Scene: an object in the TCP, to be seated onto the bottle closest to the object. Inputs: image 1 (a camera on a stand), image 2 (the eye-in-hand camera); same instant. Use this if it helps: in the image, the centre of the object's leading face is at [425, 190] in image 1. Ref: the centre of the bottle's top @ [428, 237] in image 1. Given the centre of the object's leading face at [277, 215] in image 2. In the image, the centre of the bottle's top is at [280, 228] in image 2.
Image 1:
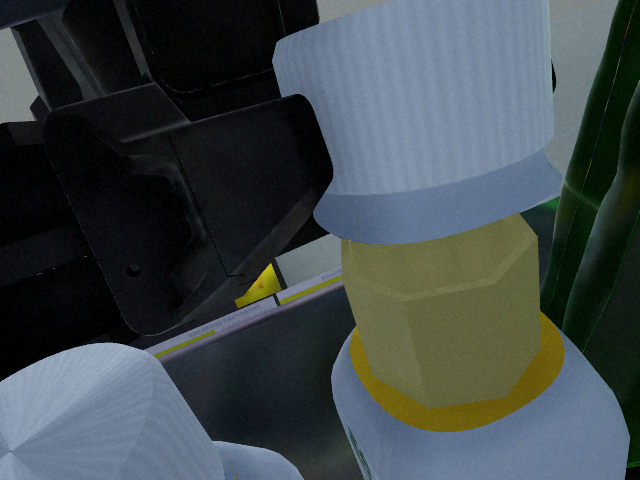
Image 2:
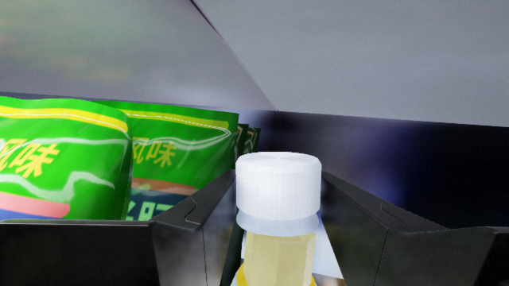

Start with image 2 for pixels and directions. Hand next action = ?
Tilt the object's tail end 4.5 degrees right and 6.6 degrees away from the camera, pivoting on its lower end. Shift the object 2.3 mm right and 2.7 mm away from the camera. Then slide it straight on.
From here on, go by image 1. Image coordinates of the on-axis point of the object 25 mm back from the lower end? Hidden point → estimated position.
[398, 21]
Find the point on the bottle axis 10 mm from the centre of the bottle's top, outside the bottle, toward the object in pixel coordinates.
[418, 181]
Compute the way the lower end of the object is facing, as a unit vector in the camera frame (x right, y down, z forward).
[0.24, 0.90, 0.37]
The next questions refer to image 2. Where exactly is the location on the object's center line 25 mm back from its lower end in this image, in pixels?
[277, 161]
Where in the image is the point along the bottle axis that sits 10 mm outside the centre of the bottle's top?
[283, 207]
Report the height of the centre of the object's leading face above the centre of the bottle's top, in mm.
6.6 mm
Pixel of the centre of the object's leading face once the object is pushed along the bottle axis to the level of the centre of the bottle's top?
[275, 230]
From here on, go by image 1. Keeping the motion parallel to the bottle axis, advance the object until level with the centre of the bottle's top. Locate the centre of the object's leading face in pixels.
[431, 225]
